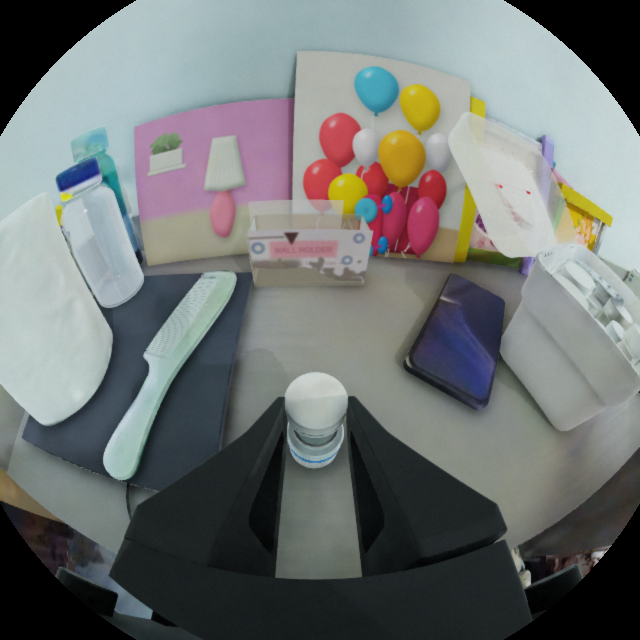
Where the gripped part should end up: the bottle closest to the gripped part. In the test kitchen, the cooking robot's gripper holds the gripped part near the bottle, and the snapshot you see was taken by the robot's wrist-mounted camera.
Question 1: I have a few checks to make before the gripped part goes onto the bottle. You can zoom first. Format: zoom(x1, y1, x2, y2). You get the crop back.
zoom(270, 370, 380, 480)
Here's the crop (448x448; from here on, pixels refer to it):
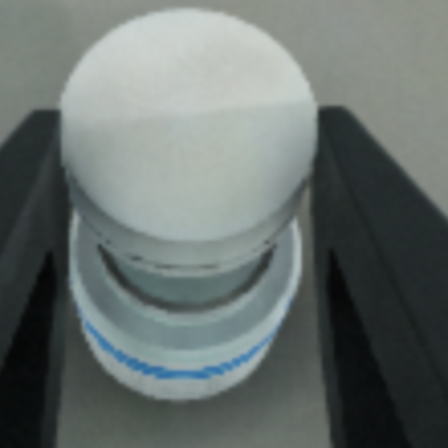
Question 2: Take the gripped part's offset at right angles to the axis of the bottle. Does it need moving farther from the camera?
No.
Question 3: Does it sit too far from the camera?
Yes.
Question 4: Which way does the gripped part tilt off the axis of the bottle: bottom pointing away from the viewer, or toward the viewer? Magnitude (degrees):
1.8 degrees away
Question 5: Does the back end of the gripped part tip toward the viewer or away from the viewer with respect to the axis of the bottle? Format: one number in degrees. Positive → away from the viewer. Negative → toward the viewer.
-1.8
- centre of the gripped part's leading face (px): [186, 160]
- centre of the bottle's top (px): [186, 227]
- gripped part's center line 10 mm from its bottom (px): [188, 126]
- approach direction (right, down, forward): [-0.04, 0.68, 0.73]
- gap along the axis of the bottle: 6.8 mm
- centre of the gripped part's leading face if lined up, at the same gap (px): [188, 207]
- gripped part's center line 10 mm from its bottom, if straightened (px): [188, 123]
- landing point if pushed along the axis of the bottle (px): [184, 183]
